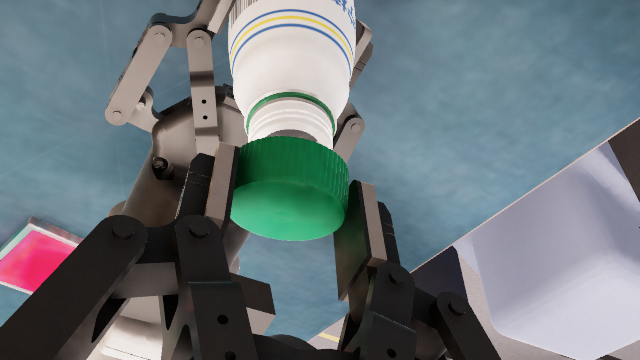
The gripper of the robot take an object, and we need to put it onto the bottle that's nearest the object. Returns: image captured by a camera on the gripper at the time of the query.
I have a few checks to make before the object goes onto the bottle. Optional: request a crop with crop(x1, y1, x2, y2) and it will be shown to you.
crop(170, 0, 450, 280)
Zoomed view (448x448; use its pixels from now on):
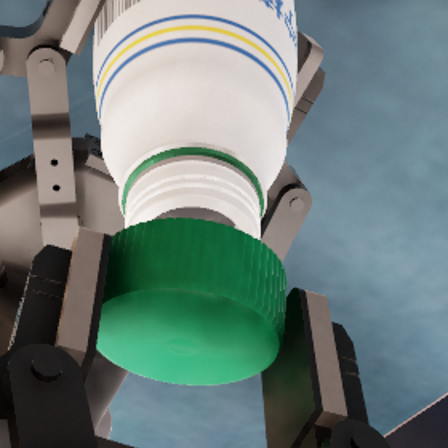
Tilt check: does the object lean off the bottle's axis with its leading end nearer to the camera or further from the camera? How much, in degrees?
nearer, 9°
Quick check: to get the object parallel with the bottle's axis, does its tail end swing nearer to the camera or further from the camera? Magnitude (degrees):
nearer, 9°
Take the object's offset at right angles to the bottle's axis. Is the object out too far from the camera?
No
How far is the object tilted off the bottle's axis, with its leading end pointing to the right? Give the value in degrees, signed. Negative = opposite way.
+5
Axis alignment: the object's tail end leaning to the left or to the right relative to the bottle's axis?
left
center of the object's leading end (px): [191, 276]
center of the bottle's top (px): [192, 244]
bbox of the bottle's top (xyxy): [125, 195, 258, 288]
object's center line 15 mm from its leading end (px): [184, 335]
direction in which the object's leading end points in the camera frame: [0.07, -0.83, 0.55]
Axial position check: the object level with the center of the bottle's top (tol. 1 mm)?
no
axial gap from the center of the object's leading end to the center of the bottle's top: 29 mm
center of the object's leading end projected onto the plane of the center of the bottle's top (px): [193, 186]
